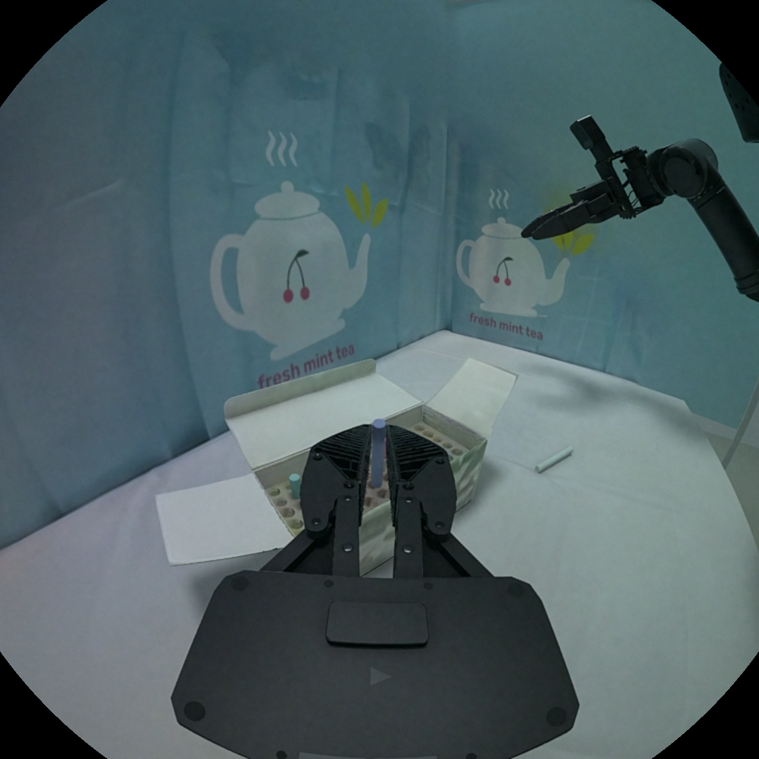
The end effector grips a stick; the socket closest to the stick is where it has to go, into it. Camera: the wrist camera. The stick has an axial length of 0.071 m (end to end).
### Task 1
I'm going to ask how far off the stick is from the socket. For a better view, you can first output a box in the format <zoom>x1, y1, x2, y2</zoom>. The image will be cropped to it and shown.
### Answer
<zoom>340, 430, 440, 530</zoom>
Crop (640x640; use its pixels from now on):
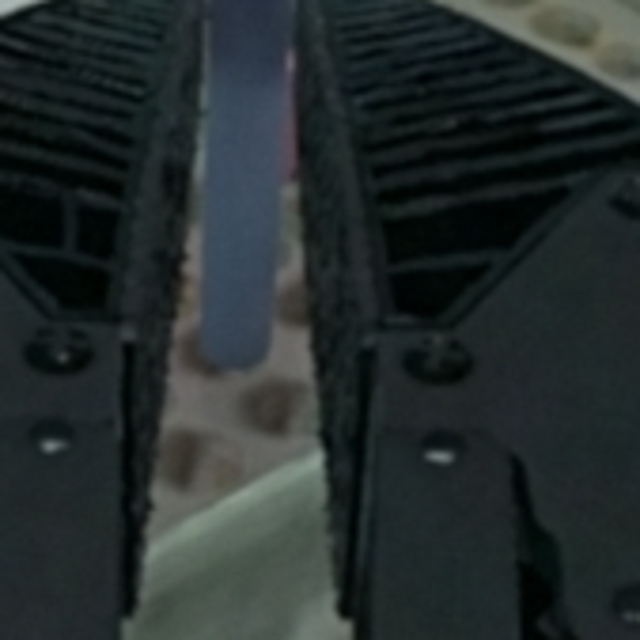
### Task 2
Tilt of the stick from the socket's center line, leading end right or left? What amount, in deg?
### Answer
1 deg left
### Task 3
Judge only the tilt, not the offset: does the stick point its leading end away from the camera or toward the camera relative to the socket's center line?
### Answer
away
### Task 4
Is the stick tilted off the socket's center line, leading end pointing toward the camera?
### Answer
no
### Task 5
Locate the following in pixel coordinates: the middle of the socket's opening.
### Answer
(233, 351)
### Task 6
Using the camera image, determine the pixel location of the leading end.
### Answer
(235, 340)
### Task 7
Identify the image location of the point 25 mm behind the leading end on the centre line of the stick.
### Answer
(240, 227)
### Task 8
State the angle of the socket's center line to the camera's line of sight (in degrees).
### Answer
46
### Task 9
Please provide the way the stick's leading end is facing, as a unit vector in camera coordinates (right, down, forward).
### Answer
[-0.03, 0.74, 0.67]
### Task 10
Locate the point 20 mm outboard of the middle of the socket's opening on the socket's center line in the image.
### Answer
(236, 226)
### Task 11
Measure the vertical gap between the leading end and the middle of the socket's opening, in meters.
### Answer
0.002
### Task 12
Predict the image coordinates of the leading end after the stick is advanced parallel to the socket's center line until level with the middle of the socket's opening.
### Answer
(235, 354)
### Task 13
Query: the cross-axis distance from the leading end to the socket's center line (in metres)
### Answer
0.001
